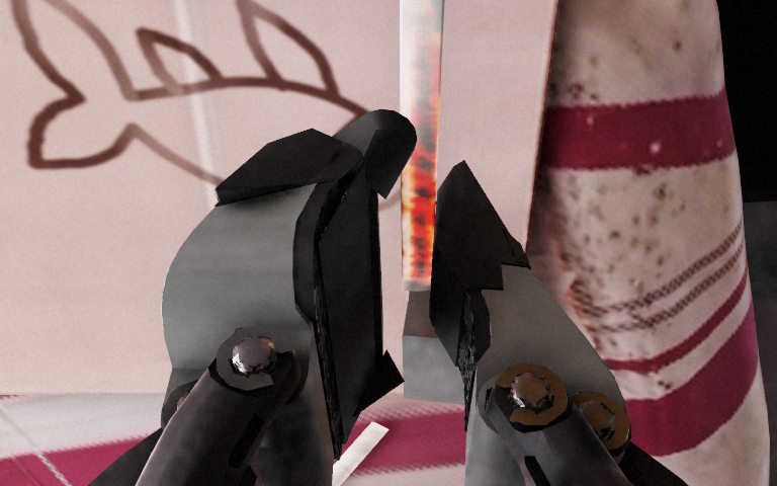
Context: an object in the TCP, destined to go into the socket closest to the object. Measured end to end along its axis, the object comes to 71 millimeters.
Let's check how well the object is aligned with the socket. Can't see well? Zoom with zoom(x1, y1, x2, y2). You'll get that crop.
zoom(270, 120, 490, 340)
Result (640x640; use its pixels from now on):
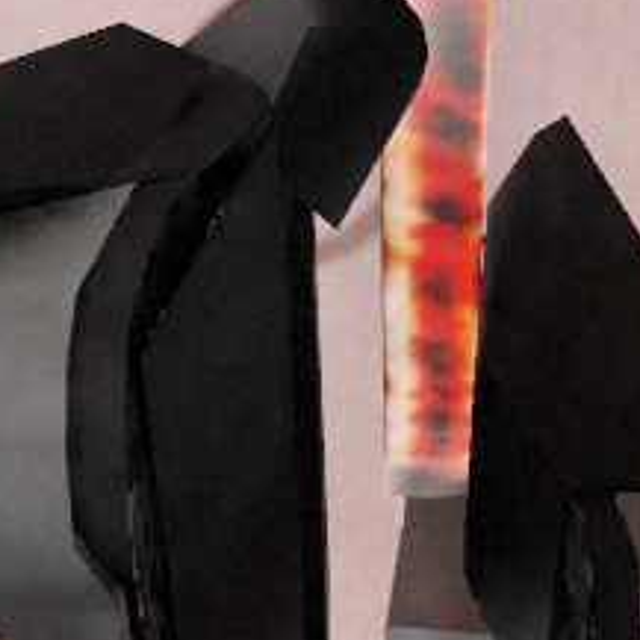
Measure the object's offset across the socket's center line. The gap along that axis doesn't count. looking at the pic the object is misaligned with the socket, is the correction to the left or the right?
to the right
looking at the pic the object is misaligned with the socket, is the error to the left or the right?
to the left
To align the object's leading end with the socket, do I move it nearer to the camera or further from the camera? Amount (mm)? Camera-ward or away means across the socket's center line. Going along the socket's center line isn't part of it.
1.7 mm further
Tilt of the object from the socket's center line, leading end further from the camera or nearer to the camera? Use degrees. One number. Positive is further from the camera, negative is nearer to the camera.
-1
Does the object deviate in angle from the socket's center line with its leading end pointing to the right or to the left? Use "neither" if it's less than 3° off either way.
neither
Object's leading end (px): (428,492)
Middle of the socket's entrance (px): (523,542)
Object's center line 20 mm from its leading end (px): (431,295)
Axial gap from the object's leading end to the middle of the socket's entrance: 7.6 mm
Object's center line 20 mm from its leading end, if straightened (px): (429,297)
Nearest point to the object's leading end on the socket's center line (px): (527,477)
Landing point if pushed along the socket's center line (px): (428,557)
